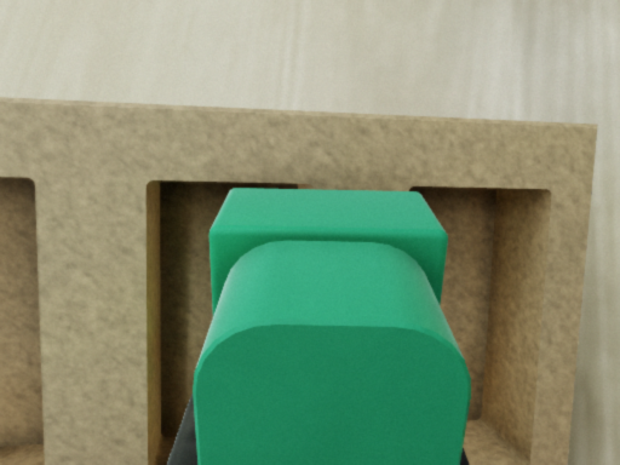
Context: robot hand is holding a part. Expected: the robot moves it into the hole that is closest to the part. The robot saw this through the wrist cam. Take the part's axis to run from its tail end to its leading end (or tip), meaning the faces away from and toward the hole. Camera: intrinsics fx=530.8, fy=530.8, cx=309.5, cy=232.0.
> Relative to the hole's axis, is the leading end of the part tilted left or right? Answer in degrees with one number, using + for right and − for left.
13

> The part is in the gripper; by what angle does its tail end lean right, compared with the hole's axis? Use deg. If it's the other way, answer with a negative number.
-13

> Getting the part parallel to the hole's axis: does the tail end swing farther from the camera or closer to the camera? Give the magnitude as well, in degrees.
Closer, 12°

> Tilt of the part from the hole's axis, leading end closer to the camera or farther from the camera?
Closer

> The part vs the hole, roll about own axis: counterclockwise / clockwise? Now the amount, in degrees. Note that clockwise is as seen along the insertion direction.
Counterclockwise, 2°

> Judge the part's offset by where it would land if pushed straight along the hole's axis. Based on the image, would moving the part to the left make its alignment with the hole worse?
No

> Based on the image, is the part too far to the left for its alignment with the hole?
No

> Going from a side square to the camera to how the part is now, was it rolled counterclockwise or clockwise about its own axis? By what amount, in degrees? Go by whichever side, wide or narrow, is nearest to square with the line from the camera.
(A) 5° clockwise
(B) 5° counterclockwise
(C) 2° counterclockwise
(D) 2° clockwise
D

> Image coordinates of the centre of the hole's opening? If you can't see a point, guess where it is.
[230, 341]

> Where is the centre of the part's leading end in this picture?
[319, 354]

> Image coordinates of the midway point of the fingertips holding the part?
[319, 432]

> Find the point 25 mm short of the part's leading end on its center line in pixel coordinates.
[321, 457]

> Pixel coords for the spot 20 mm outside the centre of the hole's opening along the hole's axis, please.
[232, 380]

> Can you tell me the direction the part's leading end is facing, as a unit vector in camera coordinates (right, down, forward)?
[0.01, -0.36, 0.93]

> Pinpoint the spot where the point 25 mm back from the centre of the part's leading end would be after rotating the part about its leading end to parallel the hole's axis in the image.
[352, 416]

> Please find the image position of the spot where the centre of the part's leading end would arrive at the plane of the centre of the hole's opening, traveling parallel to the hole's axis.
[309, 333]

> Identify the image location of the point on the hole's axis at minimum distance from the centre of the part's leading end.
[231, 362]
